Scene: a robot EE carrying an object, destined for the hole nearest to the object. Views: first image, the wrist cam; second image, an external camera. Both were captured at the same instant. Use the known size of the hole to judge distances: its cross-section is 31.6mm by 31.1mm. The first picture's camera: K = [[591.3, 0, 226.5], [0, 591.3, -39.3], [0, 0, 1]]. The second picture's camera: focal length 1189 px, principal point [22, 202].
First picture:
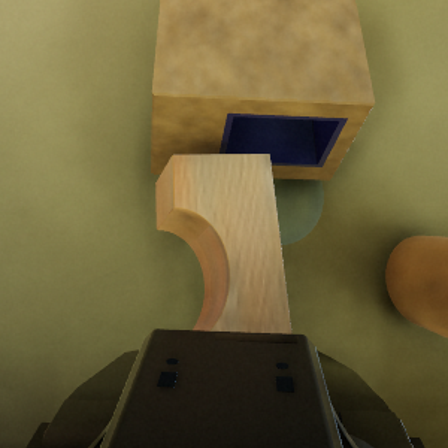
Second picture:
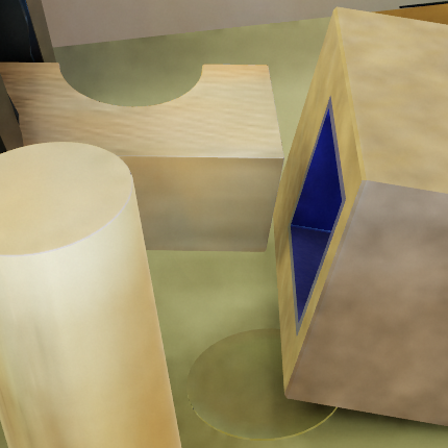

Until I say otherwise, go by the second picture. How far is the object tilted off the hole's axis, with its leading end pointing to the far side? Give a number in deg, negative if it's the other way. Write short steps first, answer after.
If it were straight, the object would be seen about 81° from end-on
It's seen about 80° from end-on
Its back end leans 81 - 80 = 1° to the near side, so its leading end points to the far side
Answer: 1
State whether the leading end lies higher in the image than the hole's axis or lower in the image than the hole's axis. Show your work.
Leading end at [267, 158], hole at [313, 214]
Gap along the axis ≈ 8.1 mm
Pushed straight in, it lands at [304, 164]
Its miss has a component of 47.5 px toward the top of the picture
Scale that way ≈ 4.81 px/mm
Offset = 47.5 / 4.81 = 9.9 mm
Answer: higher
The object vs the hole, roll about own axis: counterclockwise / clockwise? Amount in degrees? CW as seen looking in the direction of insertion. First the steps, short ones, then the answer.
Across its leading end, its midline runs from [258, 203] to [276, 109]
Matched to the hole, that would run from [259, 210] to [275, 102]
So it's rolled about 9° clockwise
Answer: 9 deg clockwise
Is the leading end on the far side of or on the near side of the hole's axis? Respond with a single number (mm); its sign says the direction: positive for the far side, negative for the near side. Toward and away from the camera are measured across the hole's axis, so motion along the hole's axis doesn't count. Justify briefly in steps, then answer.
The second picture: leading end at [267, 158], hole at [313, 214]
The first picture: leading end at [210, 168], hole at [278, 142]
Let g be the gap along the axis, d the offset away from the second picture's camera, and s the offset downward in the second picture
s ≈ -9.9 mm
In the second picture it looks 11.7 mm out along the axis: 0.98 g + 0.21 d = 11.7
In the first picture it looks -21.2 mm across the axis (right is positive): -0.91 d + 0.41 s = -21.2
Solving: g = 7.9 mm, d = 18.8 mm
Answer: 18.8
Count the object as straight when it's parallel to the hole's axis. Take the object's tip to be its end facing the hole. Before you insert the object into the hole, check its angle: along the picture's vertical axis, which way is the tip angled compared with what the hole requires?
Up
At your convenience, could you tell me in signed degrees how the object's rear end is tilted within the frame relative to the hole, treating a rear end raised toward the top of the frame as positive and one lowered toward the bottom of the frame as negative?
-9°
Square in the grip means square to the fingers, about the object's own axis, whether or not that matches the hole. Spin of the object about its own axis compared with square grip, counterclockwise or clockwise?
clockwise
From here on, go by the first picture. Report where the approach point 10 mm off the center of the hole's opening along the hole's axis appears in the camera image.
[280, 173]
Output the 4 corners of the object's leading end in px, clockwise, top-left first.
[172, 154], [270, 153], [243, 180], [155, 182]
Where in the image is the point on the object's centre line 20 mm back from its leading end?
[215, 239]
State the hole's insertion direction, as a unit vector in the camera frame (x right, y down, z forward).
[0.00, -0.74, 0.67]
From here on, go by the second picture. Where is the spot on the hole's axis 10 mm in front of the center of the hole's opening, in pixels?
[264, 206]
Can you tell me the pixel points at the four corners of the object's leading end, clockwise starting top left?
[268, 64], [285, 158], [265, 252], [251, 158]
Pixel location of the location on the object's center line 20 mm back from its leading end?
[174, 157]
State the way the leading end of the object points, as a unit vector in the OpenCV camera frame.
[1.00, 0.01, -0.03]
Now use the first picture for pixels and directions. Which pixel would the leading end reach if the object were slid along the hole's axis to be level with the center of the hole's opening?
[210, 143]
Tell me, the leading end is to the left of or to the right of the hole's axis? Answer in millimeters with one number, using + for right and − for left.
-21.2
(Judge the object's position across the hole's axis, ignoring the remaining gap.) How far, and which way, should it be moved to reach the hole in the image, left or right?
21.2 mm right
